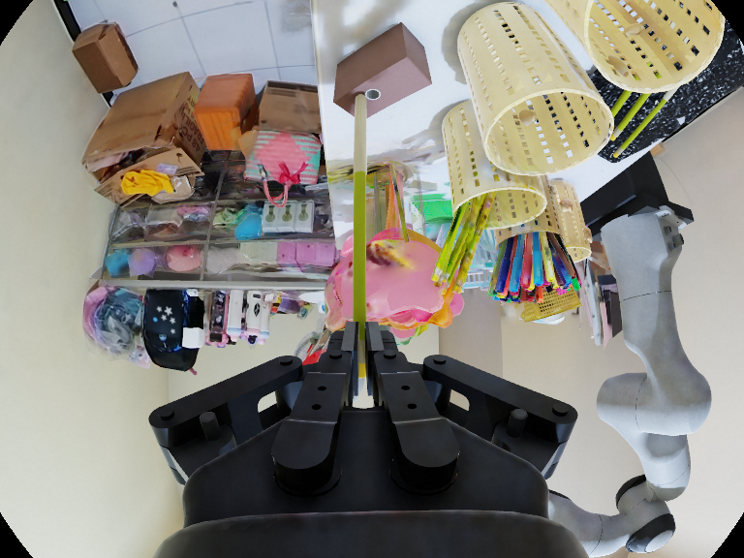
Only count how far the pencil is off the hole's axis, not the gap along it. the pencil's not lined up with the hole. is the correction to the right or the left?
to the right
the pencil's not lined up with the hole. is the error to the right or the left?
to the left
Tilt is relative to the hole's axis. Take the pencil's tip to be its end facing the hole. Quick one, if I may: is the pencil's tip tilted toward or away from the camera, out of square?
Toward
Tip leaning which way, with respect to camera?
Toward the camera.
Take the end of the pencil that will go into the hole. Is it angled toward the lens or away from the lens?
Toward the lens
